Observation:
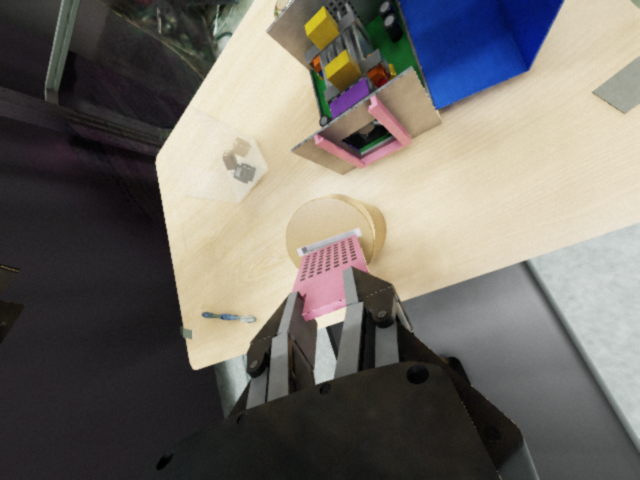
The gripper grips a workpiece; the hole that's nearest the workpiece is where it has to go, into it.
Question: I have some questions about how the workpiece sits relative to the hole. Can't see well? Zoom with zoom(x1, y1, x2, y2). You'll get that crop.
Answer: zoom(240, 170, 400, 330)
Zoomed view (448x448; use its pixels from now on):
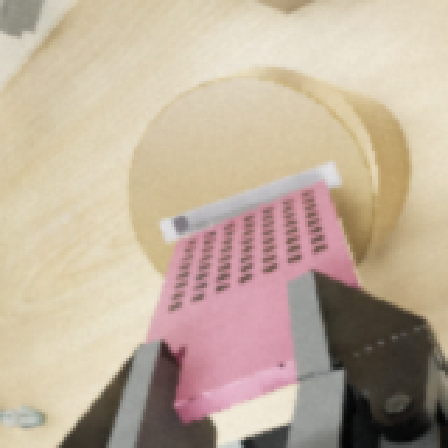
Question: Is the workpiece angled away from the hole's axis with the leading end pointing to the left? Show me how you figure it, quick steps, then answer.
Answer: Leading end at (252, 214)
50 mm back along its center line: (250, 271)
If it were straight, that would be at (219, 265)
The difference has a component of 30.6 px to the right
At about 3.5 px/mm, that's 30.6 / 3.5 = 8.7 mm
Its tail end leans asin(8.7 / 50) = 10° that way, so its leading end points to the left
=> yes
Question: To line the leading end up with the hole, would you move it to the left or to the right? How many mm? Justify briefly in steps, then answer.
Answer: Leading end at (252, 214), hole at (246, 203)
Gap along the axis ≈ 7.2 mm
Pushed straight in, it lands at (255, 208)
Its miss has a component of 9.4 px to the right
Scale that way ≈ 2.76 px/mm
Offset = 9.4 / 2.76 = 3.4 mm
=> left, 3.4 mm
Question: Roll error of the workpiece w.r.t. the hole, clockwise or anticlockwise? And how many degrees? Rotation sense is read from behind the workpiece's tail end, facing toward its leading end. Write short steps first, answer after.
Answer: Across its leading end, its midline runs from (181, 243) to (325, 184)
Matched to the hole, that would run from (180, 241) to (326, 186)
So it's rolled about 2° anticlockwise
=> anticlockwise, 2°
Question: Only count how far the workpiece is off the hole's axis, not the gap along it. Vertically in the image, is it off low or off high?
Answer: Low
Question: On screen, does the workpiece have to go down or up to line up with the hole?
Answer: Up
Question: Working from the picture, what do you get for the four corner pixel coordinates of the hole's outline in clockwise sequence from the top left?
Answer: (171, 219), (319, 168), (326, 187), (178, 236)
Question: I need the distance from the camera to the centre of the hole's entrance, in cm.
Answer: 25.2 cm
